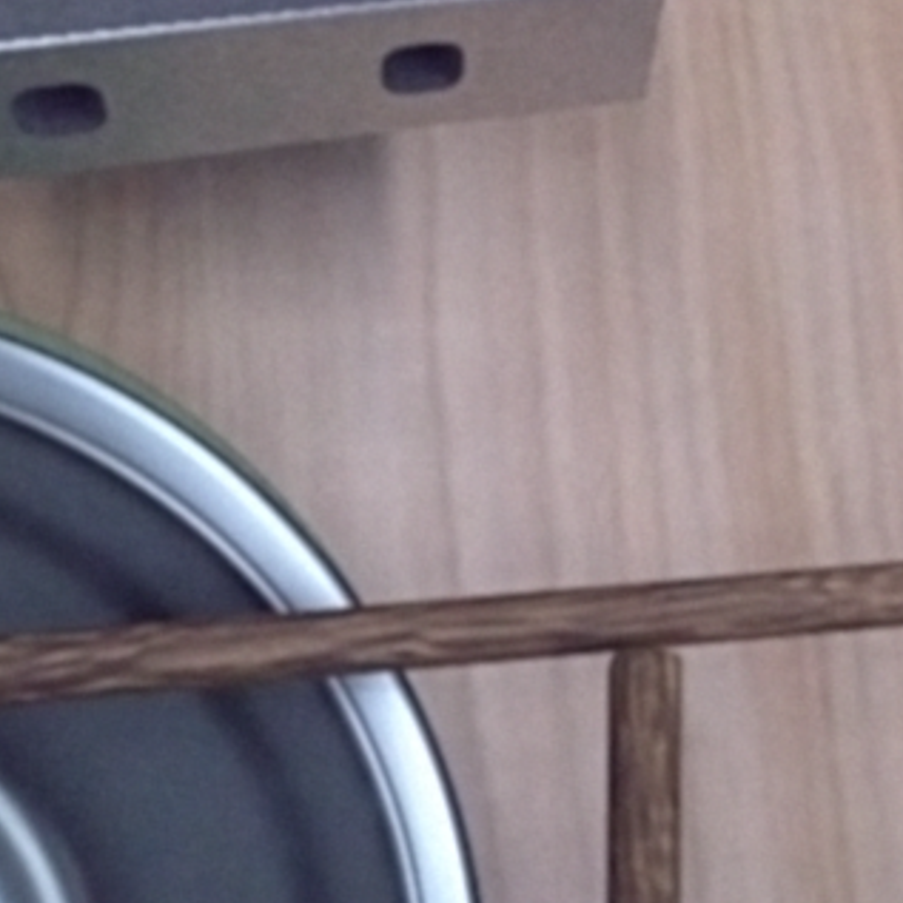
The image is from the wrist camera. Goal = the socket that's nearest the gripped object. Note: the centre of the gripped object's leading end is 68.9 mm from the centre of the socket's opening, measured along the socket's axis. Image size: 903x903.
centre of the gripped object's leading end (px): (644, 657)
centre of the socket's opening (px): (423, 68)
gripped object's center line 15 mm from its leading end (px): (643, 805)
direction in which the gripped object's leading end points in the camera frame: [-0.03, -0.89, 0.45]
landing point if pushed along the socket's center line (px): (509, 102)
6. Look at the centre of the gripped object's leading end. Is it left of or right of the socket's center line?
right
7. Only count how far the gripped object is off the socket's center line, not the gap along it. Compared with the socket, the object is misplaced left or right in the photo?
Right
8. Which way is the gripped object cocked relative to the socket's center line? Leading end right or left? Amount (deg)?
13.5° right
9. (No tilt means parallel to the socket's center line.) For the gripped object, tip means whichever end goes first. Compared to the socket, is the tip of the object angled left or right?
Right.
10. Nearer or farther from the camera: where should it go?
nearer
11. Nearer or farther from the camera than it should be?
farther
